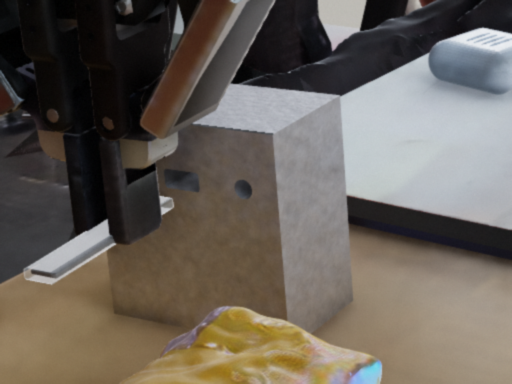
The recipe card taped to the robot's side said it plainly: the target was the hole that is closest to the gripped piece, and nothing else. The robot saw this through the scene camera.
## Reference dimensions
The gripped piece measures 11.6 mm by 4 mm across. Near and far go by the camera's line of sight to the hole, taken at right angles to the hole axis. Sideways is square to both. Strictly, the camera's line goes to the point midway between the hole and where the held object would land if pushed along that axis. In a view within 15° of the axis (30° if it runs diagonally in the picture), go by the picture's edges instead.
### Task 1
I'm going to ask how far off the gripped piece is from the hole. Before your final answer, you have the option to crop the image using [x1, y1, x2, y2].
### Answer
[100, 130, 260, 290]
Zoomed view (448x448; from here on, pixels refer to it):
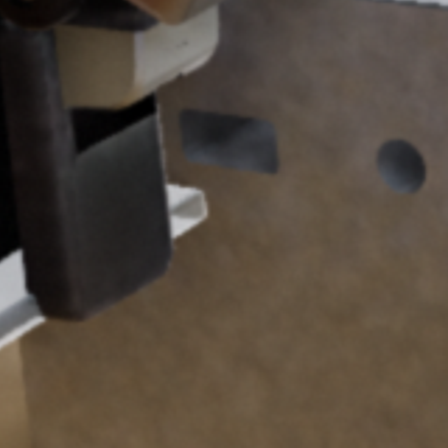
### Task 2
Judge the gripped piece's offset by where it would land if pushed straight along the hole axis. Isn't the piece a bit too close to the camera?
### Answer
No
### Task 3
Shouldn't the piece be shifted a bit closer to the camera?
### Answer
Yes
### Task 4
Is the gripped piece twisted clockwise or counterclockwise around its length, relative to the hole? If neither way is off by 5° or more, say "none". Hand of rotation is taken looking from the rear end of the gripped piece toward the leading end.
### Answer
none
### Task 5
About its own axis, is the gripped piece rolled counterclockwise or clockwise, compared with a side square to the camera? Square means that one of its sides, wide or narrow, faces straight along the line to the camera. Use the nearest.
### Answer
clockwise
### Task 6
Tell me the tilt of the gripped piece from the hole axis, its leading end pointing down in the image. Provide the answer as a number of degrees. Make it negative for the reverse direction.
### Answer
-1
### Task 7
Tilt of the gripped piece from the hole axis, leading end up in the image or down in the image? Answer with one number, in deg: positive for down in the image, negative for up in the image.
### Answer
-1
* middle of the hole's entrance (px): (228, 141)
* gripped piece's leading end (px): (169, 197)
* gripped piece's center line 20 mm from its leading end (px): (76, 255)
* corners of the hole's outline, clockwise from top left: (178, 107), (274, 121), (280, 175), (183, 161)
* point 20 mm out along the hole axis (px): (136, 194)
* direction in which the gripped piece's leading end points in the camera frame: [0.52, -0.35, 0.78]
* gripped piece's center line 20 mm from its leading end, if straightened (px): (74, 253)
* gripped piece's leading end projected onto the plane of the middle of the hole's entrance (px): (219, 168)
